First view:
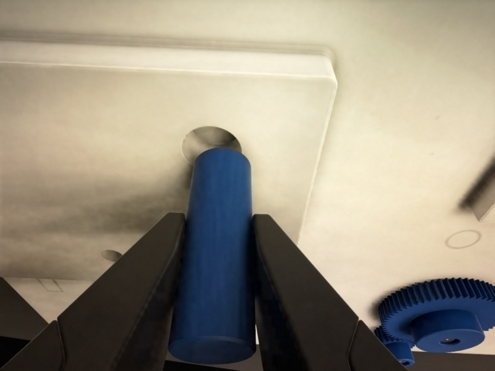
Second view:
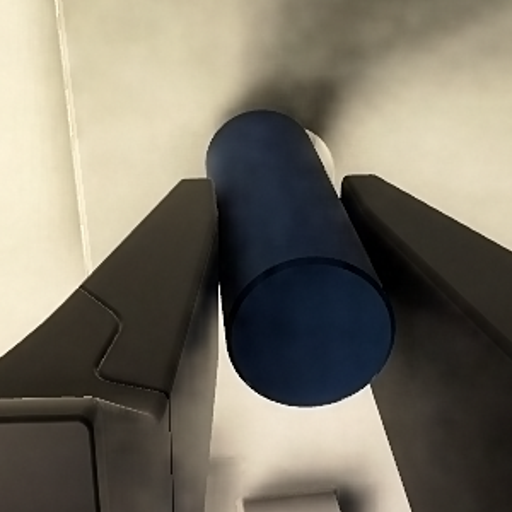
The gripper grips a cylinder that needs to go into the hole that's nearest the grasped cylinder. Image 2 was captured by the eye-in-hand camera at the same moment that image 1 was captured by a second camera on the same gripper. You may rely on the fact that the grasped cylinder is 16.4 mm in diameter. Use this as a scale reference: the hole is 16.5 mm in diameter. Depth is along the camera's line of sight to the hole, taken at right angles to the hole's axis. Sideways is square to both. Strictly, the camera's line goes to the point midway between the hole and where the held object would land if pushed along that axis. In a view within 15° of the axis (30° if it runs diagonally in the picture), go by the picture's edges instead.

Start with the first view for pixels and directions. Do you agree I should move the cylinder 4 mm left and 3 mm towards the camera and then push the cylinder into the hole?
Not yet. Tilt the cylinder's tail end 3 deg left, pivoting on its leading end. Then make that move, and push it straight in.
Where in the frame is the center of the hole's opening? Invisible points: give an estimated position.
[211, 151]
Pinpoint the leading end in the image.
[222, 168]
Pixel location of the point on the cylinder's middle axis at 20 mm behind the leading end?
[219, 225]
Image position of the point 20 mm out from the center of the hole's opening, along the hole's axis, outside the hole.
[202, 204]
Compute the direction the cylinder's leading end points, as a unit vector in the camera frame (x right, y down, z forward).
[-0.01, -0.74, 0.67]
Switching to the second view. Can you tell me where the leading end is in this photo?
[260, 161]
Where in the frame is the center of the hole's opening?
[279, 176]
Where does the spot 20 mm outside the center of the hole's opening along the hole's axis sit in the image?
[304, 234]
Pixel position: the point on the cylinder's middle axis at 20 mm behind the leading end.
[275, 215]
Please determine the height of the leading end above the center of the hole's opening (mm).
3
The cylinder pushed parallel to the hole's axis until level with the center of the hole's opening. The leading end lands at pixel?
[257, 154]
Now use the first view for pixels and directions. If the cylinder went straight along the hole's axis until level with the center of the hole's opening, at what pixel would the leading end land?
[223, 161]
